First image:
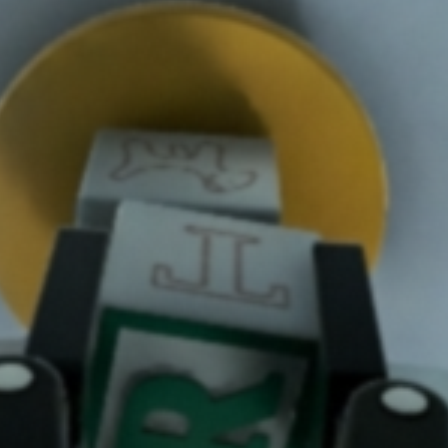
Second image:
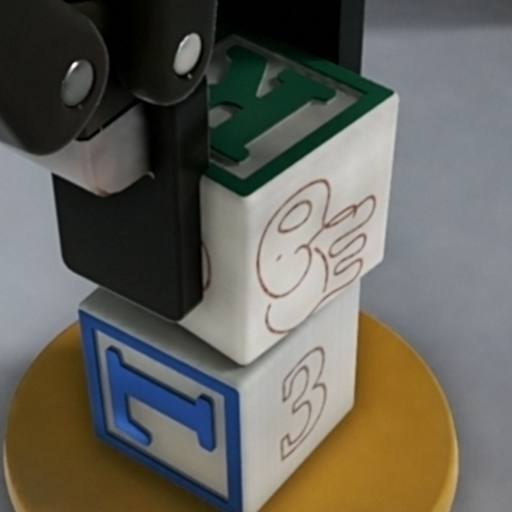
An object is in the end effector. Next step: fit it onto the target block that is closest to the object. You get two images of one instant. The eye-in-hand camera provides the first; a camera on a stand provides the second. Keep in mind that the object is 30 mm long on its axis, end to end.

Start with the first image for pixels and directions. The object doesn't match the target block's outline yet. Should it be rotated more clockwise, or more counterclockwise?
It should be rotated more counterclockwise.

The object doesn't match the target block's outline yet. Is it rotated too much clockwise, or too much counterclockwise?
It's rotated too much clockwise.

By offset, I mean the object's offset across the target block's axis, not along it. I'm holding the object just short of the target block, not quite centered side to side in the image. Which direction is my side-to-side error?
Rightward.

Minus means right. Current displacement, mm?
-4 mm

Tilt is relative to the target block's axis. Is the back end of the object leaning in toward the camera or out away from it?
away

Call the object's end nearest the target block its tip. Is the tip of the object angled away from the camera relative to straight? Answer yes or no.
no

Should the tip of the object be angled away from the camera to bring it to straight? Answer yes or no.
yes

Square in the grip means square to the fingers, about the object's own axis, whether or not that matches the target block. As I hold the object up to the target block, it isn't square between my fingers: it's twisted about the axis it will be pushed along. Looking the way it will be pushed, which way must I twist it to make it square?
Counterclockwise
